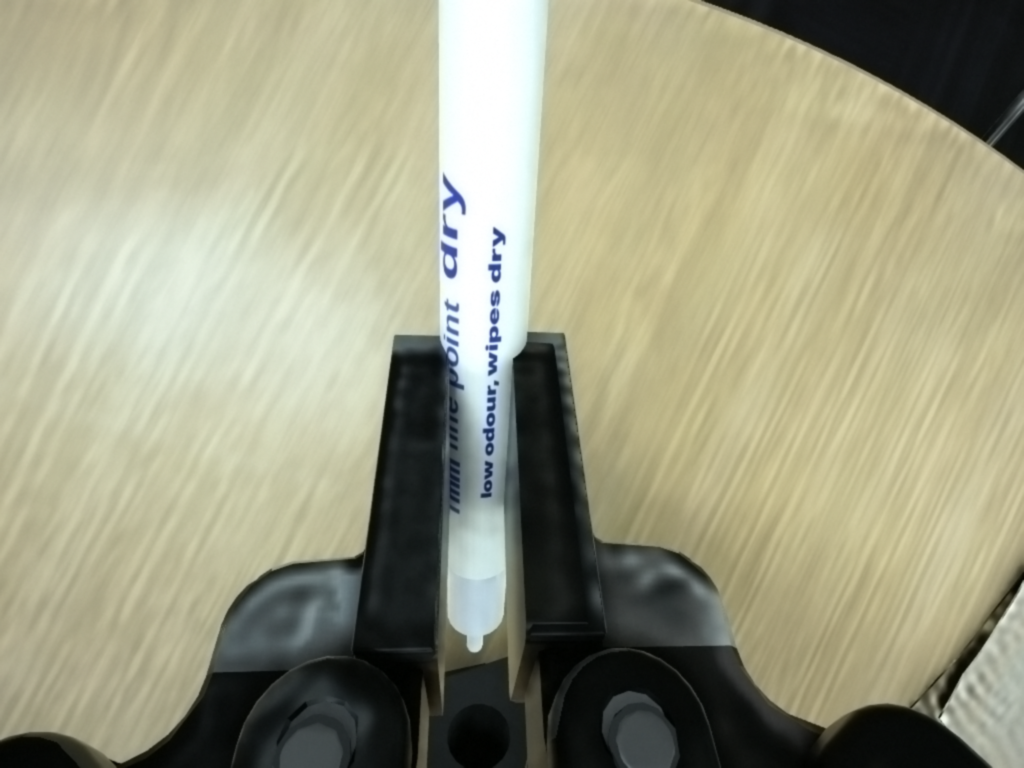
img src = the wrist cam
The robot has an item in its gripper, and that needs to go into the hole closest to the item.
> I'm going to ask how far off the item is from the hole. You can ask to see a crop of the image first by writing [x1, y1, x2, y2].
[340, 428, 680, 768]
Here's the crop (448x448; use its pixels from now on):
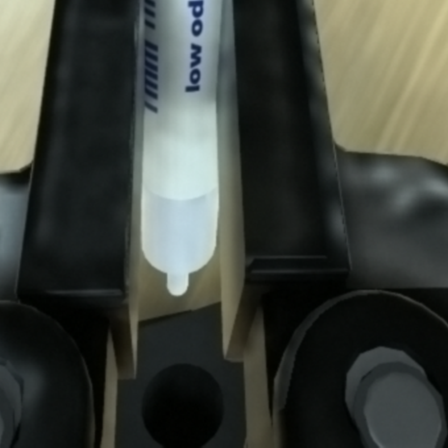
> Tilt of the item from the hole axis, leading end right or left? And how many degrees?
1° right
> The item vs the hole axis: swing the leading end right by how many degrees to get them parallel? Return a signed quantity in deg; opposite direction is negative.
-1
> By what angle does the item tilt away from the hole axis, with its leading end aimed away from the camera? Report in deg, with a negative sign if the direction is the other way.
-1
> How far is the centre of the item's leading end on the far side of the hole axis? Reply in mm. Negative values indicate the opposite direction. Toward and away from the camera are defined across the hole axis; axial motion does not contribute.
+2.5
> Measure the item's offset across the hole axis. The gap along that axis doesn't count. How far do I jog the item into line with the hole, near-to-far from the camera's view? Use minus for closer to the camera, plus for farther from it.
-2.5 mm
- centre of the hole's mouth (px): (183, 405)
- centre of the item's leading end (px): (177, 290)
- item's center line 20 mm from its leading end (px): (180, 191)
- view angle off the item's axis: 34°
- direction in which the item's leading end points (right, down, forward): [-0.05, 0.85, 0.52]
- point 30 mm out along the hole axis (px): (190, 289)
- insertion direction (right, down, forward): [-0.07, 0.84, 0.54]
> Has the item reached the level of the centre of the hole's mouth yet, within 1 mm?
no
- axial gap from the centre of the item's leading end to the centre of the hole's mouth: 25.5 mm
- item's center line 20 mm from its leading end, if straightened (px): (182, 194)
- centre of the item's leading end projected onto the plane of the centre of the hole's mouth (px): (172, 388)
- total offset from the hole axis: 3.1 mm
